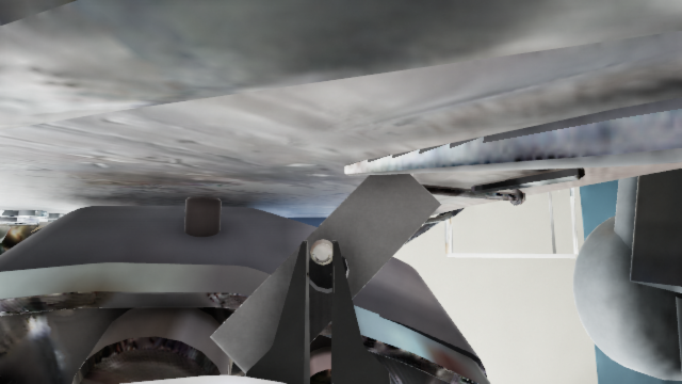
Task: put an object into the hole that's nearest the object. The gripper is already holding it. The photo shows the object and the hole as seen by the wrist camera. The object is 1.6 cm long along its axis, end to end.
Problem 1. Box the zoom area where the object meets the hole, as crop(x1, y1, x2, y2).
crop(250, 200, 380, 330)
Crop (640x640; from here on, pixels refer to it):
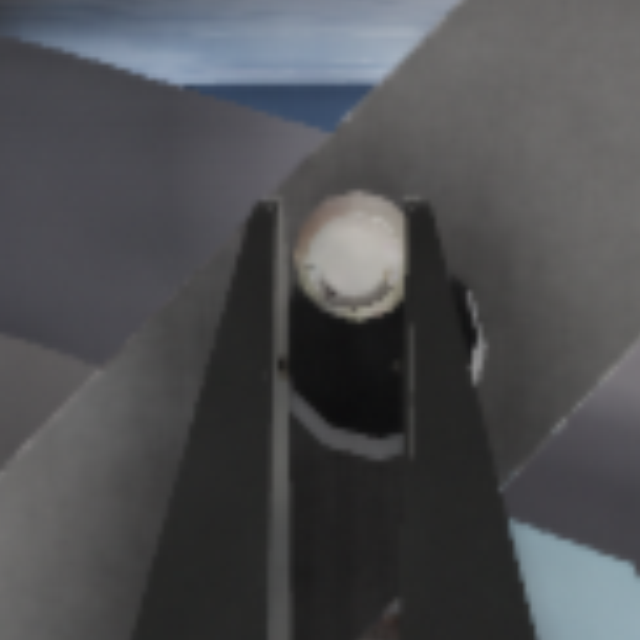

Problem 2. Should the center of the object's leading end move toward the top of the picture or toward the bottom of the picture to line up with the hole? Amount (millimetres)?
down, 5.8 mm

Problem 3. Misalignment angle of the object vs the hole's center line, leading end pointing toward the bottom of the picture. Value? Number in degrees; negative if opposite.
+0.5
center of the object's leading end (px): [358, 254]
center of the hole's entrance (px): [378, 349]
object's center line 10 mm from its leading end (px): [355, 258]
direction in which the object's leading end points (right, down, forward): [-0.03, 0.13, 0.99]

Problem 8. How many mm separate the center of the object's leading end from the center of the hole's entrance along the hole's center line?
Unclear from nearly end-on: probably 0 to 8 mm. A side view would settle it.
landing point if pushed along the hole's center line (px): [359, 252]
